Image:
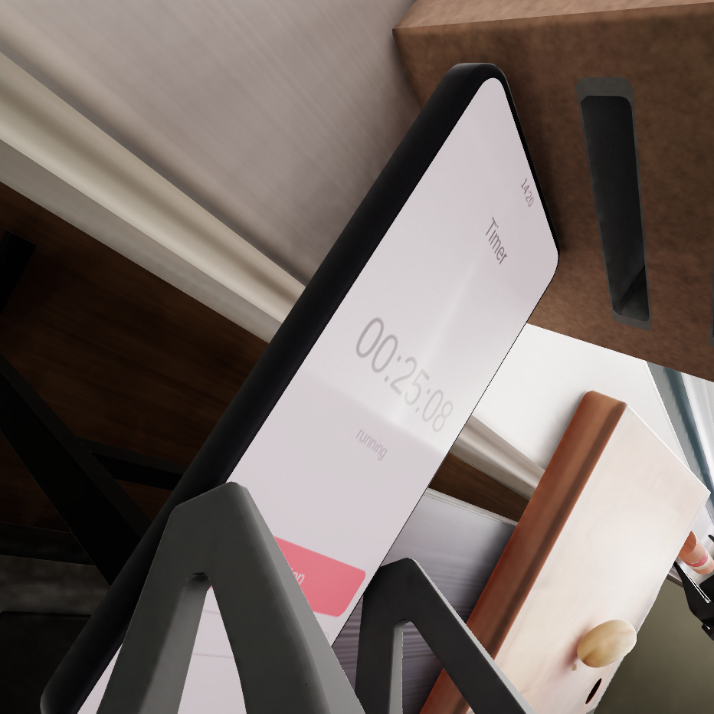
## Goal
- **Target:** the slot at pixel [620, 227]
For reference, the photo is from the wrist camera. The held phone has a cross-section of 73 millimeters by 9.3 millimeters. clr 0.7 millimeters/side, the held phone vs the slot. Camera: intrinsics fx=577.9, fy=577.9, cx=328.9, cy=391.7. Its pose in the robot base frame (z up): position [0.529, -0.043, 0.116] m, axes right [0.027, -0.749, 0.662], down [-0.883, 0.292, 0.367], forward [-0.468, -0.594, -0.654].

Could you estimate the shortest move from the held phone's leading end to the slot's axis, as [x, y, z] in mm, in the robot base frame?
[-15.4, -12.1, 20.6]
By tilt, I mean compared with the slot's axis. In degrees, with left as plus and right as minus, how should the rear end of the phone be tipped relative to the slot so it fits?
+5°
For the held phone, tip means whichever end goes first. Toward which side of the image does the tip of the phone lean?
Left
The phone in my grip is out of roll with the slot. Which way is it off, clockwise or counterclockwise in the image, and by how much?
Clockwise, by 2°.
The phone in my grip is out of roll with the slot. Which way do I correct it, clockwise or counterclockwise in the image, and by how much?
Counterclockwise, by 2°.
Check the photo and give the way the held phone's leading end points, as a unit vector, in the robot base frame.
[0.71, -0.71, -0.02]
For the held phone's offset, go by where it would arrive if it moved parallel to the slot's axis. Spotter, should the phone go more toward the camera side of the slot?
No
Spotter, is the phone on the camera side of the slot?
Yes
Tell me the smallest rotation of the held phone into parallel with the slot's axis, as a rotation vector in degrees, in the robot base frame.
[-1, -1, -7]
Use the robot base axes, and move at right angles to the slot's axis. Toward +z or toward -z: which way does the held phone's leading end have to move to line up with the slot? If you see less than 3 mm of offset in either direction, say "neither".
+z
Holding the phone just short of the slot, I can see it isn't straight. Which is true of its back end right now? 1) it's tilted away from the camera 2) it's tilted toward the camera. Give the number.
1
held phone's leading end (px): [522, 169]
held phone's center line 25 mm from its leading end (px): [471, 251]
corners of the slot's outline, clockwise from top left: [579, 95], [630, 96], [649, 323], [613, 313]
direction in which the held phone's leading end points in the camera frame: [0.53, -0.84, 0.10]
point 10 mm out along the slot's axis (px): [599, 256]
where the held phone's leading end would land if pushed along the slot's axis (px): [533, 156]
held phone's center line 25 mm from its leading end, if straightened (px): [466, 243]
